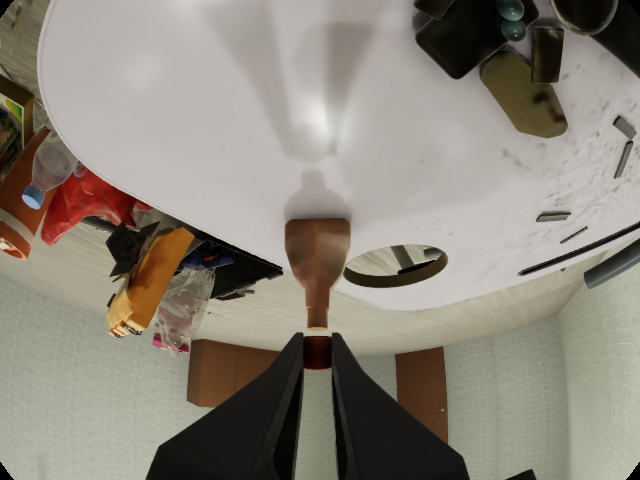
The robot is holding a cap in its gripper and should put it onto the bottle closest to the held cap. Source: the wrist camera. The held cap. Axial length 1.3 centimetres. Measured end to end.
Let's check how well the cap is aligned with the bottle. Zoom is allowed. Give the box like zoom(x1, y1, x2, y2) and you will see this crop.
zoom(270, 300, 370, 400)
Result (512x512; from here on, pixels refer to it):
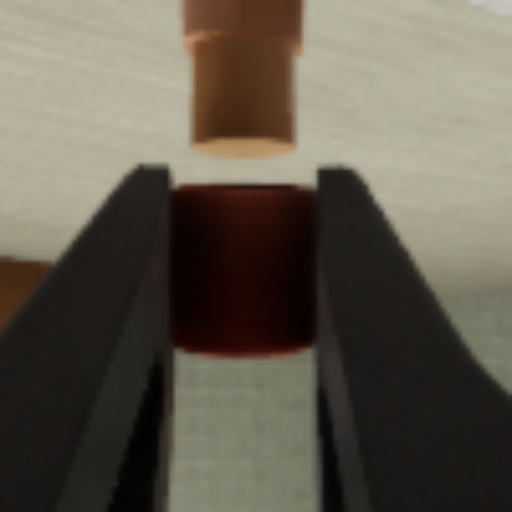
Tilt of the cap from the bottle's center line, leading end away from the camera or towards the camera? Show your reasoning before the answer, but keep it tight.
If it were straight, the cap would be seen about 81° from end-on
It's seen about 93° from end-on
Its rear end leans 93 - 81 = 12° away from the camera, so its leading end points towards the camera
So: towards
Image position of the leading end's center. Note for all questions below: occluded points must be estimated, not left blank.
[243, 186]
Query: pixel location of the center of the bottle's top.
[243, 149]
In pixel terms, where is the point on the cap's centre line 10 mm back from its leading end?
[243, 308]
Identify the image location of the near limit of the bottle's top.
[243, 139]
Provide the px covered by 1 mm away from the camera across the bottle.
2.0
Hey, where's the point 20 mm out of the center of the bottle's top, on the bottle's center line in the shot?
[243, 375]
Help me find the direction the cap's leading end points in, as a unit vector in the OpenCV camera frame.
[0.00, -0.95, 0.31]
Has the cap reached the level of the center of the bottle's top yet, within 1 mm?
no
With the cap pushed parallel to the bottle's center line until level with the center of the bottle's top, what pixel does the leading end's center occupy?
[244, 127]
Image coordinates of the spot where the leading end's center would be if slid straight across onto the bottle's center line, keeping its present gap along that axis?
[243, 203]
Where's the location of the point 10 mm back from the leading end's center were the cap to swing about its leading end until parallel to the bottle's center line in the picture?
[243, 309]
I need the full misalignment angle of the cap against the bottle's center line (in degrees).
12
